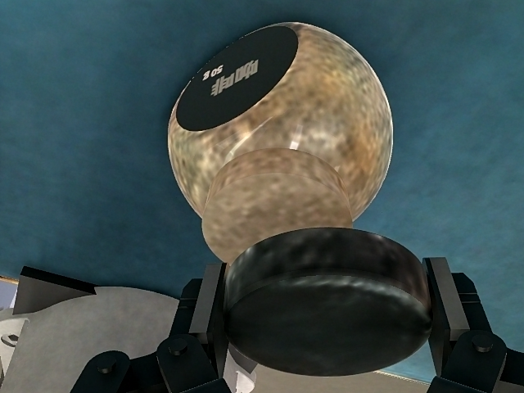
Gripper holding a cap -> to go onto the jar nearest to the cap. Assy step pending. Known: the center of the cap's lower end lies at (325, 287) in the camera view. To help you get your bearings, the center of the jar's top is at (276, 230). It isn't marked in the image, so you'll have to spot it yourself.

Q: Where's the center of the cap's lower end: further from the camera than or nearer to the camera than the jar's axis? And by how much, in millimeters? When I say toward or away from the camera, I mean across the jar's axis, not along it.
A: 0.4 mm nearer

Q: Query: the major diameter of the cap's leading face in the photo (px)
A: 201

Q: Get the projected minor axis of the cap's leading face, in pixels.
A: 109

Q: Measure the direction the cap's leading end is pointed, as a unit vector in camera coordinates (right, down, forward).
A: [0.04, -0.76, 0.65]

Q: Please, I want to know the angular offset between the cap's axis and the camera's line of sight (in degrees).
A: 58

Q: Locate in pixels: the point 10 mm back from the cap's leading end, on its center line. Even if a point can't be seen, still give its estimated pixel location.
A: (325, 314)

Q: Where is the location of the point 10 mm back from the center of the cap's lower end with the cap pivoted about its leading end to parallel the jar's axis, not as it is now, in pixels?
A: (326, 312)

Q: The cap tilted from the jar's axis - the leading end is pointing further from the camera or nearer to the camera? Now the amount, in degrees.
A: 6 degrees nearer

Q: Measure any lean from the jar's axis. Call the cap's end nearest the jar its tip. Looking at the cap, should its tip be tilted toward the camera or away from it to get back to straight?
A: away

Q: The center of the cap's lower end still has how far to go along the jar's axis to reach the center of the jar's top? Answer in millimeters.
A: 26.4 mm

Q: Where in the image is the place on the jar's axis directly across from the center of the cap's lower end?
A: (275, 288)

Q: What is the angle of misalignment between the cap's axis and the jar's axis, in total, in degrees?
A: 6
